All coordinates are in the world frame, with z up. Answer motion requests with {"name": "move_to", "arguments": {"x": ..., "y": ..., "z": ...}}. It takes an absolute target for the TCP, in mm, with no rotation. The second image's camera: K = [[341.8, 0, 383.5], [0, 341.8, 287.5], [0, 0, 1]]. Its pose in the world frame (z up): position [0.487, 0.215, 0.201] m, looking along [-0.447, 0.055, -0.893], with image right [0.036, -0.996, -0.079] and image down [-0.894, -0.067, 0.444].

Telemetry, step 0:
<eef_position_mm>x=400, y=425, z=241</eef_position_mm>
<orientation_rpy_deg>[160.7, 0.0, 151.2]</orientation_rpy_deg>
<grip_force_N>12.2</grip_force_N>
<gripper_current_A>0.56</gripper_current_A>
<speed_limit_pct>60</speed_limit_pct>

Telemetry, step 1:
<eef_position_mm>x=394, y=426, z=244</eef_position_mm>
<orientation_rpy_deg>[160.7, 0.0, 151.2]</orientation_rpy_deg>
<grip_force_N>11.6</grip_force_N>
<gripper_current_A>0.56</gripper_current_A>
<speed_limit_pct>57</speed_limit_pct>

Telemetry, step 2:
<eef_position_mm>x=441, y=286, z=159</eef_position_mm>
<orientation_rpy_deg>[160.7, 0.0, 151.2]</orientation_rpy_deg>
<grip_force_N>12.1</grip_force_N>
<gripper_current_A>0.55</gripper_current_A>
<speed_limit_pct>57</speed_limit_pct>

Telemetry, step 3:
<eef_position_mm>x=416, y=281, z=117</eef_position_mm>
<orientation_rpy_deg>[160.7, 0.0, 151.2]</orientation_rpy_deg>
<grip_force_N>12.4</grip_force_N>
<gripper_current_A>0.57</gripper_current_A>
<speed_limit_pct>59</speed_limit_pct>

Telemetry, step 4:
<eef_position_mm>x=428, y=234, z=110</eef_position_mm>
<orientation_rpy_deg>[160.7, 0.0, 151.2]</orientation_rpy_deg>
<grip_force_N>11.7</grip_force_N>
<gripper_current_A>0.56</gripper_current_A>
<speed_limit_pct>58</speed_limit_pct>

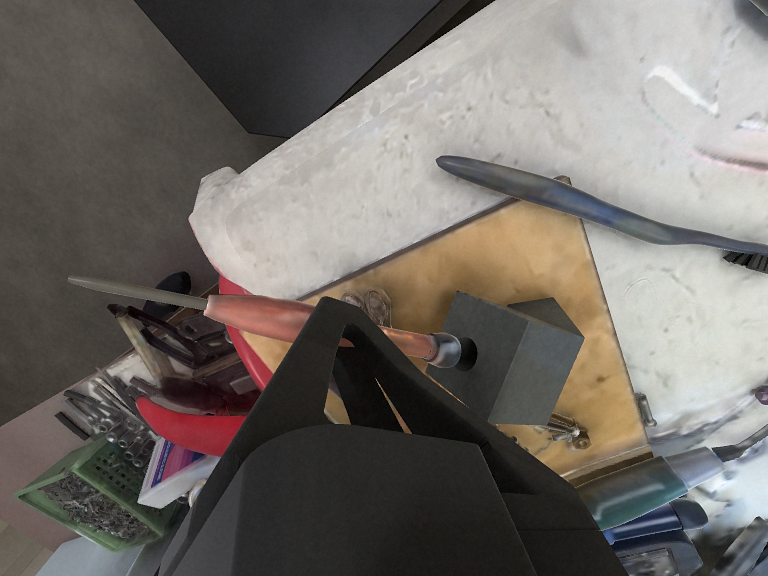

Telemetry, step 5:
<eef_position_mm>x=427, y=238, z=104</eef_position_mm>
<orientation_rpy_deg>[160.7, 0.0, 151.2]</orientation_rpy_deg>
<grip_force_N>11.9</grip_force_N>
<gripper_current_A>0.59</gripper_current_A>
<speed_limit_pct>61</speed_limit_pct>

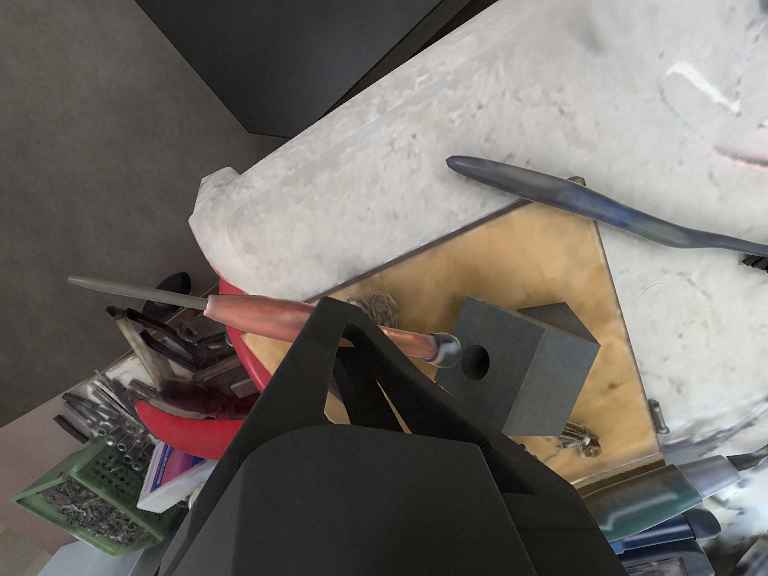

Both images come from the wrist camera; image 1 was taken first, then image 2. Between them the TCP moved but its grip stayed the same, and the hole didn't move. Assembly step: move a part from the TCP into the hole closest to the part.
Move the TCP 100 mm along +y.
{"name": "move_to", "arguments": {"x": 427, "y": 338, "z": 104}}
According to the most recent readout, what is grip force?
11.9 N
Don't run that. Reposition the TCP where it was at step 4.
{"name": "move_to", "arguments": {"x": 428, "y": 234, "z": 110}}
